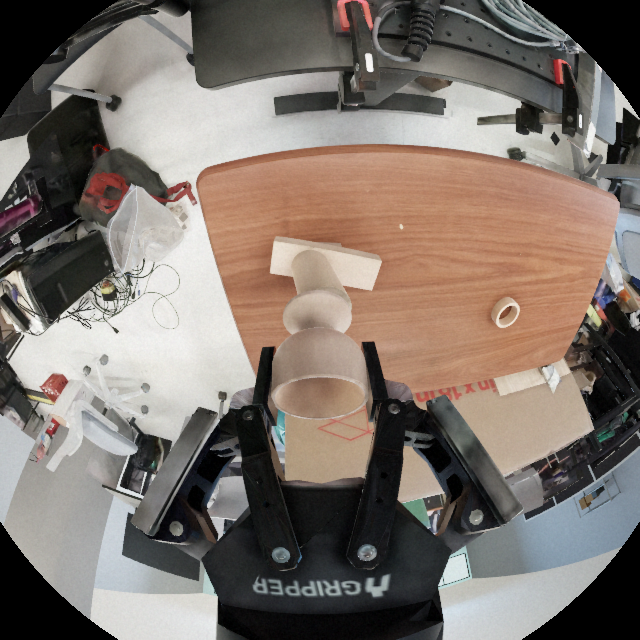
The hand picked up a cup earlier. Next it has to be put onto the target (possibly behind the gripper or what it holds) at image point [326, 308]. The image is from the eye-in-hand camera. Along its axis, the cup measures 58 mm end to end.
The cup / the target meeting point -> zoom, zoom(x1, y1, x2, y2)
zoom(200, 250, 380, 430)
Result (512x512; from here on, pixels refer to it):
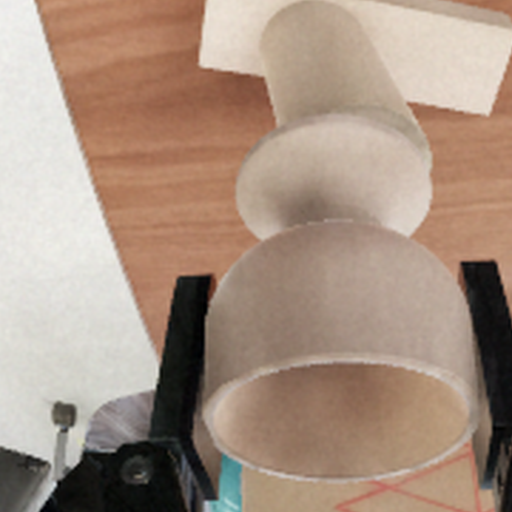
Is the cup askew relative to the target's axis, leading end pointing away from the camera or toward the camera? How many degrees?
toward, 9.0°
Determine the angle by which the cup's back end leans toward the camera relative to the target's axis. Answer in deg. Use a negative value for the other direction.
-9.0
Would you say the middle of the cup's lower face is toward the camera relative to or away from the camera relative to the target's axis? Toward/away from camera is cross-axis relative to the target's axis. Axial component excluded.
away
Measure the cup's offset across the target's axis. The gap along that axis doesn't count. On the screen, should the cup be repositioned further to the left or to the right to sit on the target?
It should be repositioned further to the right.
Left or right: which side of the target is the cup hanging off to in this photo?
left
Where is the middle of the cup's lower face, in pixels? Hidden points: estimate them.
[333, 185]
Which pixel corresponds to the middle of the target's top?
[360, 165]
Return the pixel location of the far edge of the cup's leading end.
[338, 248]
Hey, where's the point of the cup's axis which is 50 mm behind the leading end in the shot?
[339, 390]
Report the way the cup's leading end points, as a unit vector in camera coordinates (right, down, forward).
[-0.03, -0.71, 0.70]
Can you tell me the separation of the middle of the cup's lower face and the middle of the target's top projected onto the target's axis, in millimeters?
5 mm
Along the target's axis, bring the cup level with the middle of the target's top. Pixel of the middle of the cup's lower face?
[332, 172]
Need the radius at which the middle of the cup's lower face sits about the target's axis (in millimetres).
6 mm
